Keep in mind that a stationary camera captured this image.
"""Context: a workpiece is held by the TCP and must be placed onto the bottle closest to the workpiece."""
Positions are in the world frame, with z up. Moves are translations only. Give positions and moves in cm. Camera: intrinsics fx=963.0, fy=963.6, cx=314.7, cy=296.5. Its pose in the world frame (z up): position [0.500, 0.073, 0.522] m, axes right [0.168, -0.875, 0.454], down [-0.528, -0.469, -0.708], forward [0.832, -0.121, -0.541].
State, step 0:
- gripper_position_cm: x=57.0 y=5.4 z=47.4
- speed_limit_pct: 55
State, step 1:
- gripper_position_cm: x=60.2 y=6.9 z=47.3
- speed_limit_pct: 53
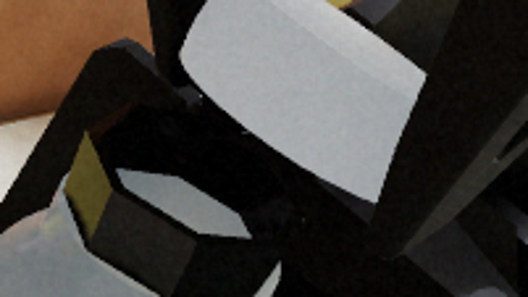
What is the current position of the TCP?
x=60.2 y=6.9 z=47.3
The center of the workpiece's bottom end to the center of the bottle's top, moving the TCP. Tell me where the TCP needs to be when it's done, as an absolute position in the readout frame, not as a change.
x=59.4 y=7.5 z=46.7
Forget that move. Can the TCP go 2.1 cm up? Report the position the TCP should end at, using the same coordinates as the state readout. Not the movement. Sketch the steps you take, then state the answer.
Now at x=60.2 y=6.9 z=47.3
Move by x=0.0 y=0.0 z=2.1
x: 60.2 + 0.0 = 60.2
y: 6.9 + 0.0 = 6.9
z: 47.3 + 2.1 = 49.4
=> x=60.2 y=6.9 z=49.4
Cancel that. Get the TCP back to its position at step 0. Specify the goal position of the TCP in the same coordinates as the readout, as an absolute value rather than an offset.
x=57.0 y=5.4 z=47.4
